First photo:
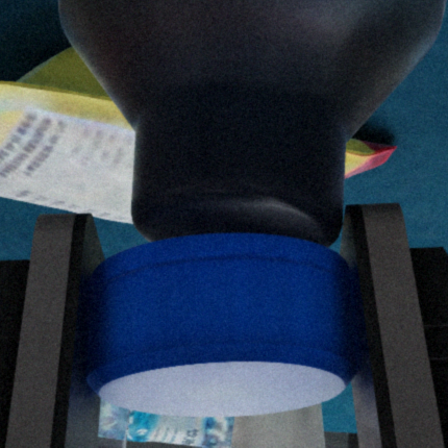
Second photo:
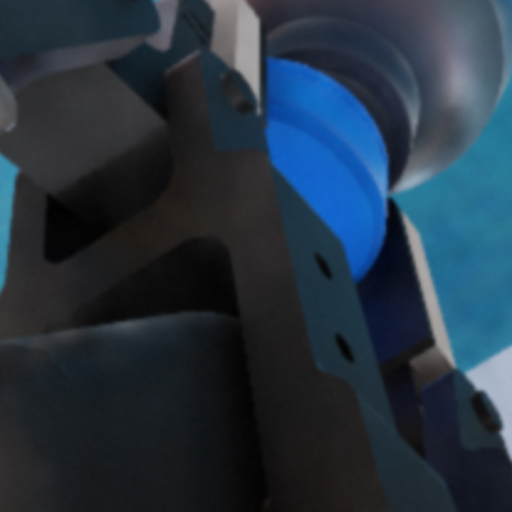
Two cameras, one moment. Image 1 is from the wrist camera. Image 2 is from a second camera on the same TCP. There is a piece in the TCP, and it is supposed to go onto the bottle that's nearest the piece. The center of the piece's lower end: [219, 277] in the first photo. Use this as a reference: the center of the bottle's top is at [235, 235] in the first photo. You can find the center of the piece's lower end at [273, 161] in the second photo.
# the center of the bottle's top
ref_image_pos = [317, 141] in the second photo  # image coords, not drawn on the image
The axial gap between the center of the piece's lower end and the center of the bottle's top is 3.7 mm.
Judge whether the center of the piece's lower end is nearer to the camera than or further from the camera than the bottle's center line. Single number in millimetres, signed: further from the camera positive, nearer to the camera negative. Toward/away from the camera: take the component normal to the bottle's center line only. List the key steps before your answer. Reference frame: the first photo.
The first photo: leading end at [219, 277], bottle at [235, 235]
The second photo: leading end at [273, 161], bottle at [317, 141]
Let g be the gap along the axis, d the offset away from the first photo's camera, and s the offset to the right in the first photo
s ≈ -1.8 mm
In the first photo it looks 5.7 mm out along the axis: 0.93 g + 0.36 d = 5.7
In the second photo it looks -5.7 mm across the axis (right is positive): -0.74 d + 0.67 s = -5.7
Solving: g = 3.8 mm, d = 6.1 mm
So: +6.1
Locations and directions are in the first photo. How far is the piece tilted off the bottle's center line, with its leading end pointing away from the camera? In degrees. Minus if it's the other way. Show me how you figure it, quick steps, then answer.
If it were straight, the piece would be seen about 71° from end-on
It's seen about 71° from end-on
Its tail end leans 71 - 71 = 0°
So: 0
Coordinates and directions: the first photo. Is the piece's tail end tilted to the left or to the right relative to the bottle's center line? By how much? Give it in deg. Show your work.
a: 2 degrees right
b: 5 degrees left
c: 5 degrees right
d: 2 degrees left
Leading end at [219, 277]
10 mm back along its center line: [222, 353]
If it were straight, that would be at [215, 353]
The difference has a component of 7.2 px to the right
At about 7.8 px/mm, that's 7.2 / 7.8 = 0.9 mm
Its tail end leans asin(0.9 / 10) = 5° that way, so its leading end points to the left
So: c
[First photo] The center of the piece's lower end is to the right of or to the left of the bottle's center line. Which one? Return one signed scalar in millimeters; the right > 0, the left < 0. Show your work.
Leading end at [219, 277], bottle at [235, 235]
Gap along the axis ≈ 3.7 mm
Pushed straight on, it lands at [221, 250]
Its miss has a component of 13.3 px to the left
Scale that way ≈ 7.5 px/mm
Offset = 13.3 / 7.5 = 1.8 mm
So: -1.8
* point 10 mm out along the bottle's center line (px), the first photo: [231, 311]
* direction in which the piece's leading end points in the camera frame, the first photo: [-0.02, -0.84, 0.55]
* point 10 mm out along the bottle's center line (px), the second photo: [310, 174]
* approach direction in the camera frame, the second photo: [0.11, -0.33, 0.94]
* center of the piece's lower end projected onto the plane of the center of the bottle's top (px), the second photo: [276, 149]
